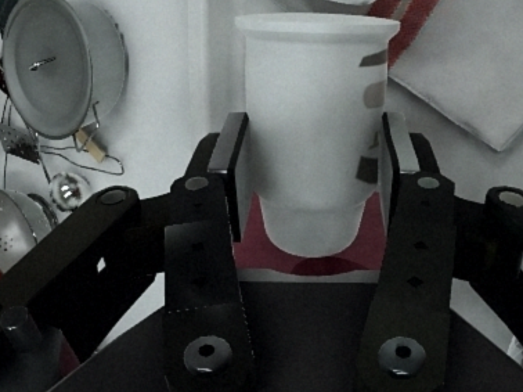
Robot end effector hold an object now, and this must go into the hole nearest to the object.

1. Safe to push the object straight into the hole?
Not yet. Swing the object's rear end 14° right and 3° toward the camera, pivoting on its leading end. Move the object 16.4 mm right and 17.5 mm away from the camera. Then guide it straight in.
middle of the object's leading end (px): [311, 243]
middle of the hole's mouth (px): [344, 290]
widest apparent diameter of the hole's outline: 112 px
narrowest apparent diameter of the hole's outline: 66 px
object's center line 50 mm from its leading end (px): [315, 88]
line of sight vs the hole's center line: 54°
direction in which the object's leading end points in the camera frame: [-0.01, 0.88, 0.48]
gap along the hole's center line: 25.8 mm
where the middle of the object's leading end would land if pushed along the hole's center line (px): [291, 302]
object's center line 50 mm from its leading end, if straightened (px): [356, 99]
